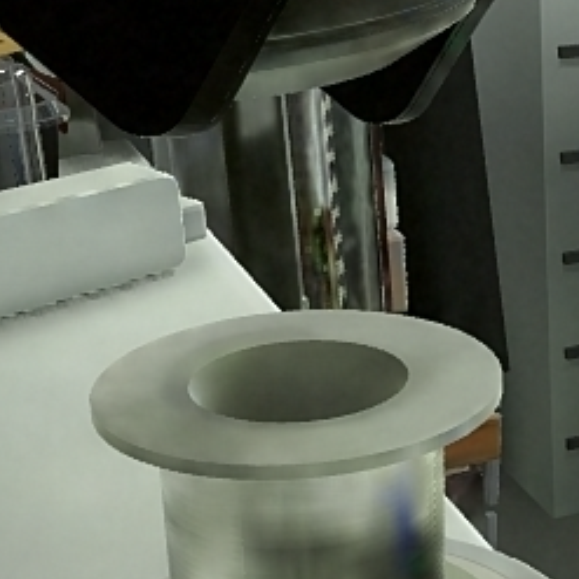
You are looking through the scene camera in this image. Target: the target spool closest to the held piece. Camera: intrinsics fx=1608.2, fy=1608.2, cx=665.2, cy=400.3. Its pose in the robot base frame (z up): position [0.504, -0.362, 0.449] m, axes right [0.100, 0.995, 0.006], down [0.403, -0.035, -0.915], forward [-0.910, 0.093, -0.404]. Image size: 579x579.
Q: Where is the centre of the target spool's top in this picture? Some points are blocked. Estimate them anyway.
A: (298, 377)

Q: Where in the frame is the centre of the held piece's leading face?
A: (267, 69)

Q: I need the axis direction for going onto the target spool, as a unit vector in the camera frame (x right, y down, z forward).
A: [-0.01, 0.91, 0.40]

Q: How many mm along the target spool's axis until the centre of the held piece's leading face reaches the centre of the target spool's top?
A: 34 mm

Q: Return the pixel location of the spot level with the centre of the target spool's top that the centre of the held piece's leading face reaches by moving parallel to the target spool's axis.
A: (296, 378)

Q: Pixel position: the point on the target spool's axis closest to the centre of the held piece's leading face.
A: (269, 68)

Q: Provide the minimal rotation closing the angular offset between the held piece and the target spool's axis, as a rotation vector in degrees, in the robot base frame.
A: [-6, 0, 0]

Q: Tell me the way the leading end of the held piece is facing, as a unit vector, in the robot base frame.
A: [0.00, 0.10, -0.99]

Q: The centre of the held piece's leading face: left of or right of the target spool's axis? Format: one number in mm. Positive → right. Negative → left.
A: 0

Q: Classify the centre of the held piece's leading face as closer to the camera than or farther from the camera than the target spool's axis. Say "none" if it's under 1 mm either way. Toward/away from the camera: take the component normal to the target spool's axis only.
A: none
